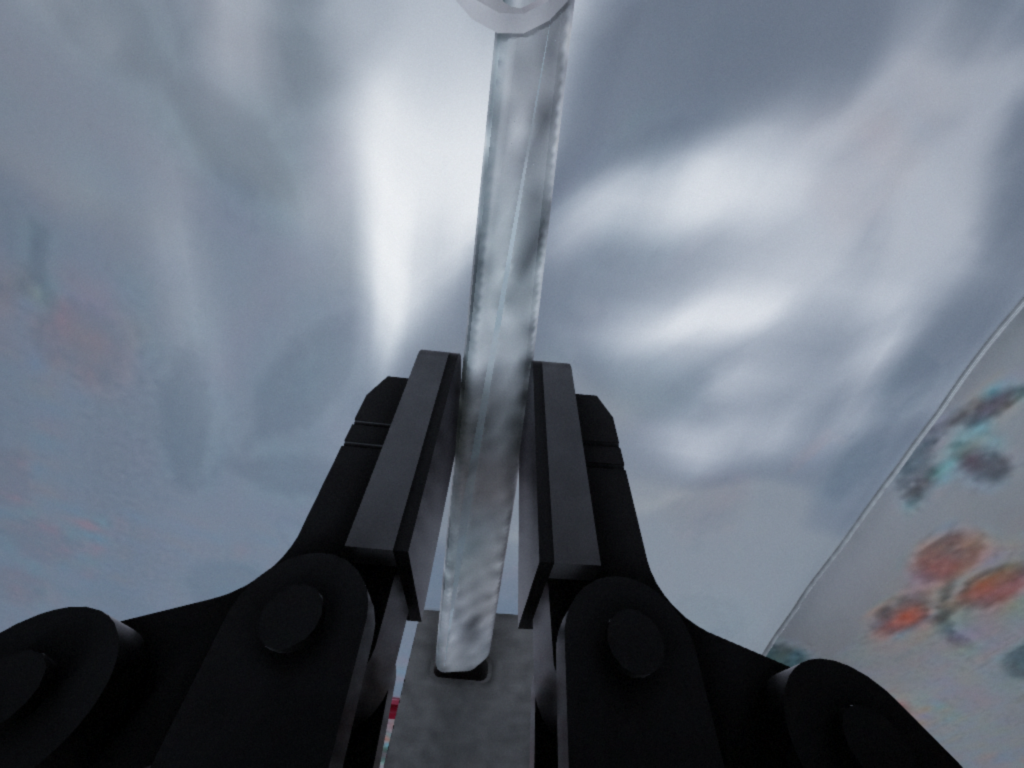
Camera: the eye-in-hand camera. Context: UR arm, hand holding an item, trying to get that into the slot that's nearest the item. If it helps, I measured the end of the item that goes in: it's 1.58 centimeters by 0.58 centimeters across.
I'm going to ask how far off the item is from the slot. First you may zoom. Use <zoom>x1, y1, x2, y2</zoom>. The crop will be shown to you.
<zoom>370, 490, 590, 710</zoom>
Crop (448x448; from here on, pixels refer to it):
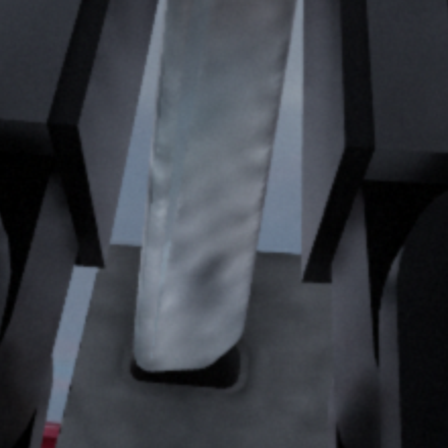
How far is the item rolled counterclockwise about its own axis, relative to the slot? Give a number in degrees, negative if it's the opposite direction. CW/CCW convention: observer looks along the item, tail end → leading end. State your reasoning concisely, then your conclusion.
Across its leading end, its midline runs from [161, 360] to [215, 349]
Matched to the slot, that would run from [162, 352] to [216, 356]
So it's rolled about 15° counterclockwise
=> +15
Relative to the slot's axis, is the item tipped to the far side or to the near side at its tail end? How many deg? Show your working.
Leading end at [189, 354]
50 mm back along its center line: [214, 131]
If it were straight, that would be at [220, 107]
The difference has a component of 23.7 px to the near side
At about 6.58 px/mm, that's 23.7 / 6.58 = 3.6 mm
Its tail end leans asin(3.6 / 50) = 4° that way, so its leading end points to the far side
=> 4 deg to the near side
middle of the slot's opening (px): [185, 361]
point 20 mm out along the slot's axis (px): [196, 274]
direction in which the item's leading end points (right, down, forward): [-0.12, 0.88, 0.47]
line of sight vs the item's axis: 26 deg
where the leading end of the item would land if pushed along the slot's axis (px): [188, 361]
